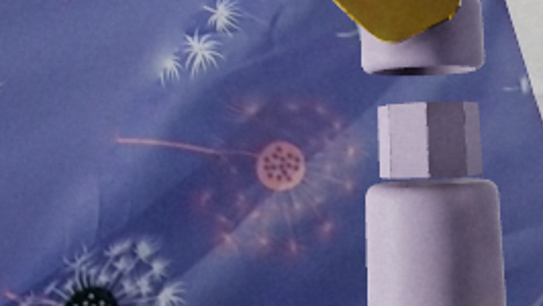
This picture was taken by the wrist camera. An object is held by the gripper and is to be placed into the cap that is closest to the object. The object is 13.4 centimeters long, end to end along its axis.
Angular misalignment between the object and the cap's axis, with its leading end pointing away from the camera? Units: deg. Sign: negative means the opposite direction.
+1

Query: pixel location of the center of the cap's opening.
(423, 71)

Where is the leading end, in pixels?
(428, 105)

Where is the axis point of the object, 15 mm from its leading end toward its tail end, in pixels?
(432, 199)

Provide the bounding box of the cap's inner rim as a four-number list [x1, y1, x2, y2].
[371, 65, 476, 75]

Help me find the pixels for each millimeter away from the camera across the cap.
0.5

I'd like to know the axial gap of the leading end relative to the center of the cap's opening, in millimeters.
5.9

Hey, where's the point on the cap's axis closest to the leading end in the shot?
(425, 105)

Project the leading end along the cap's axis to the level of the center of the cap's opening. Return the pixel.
(426, 69)
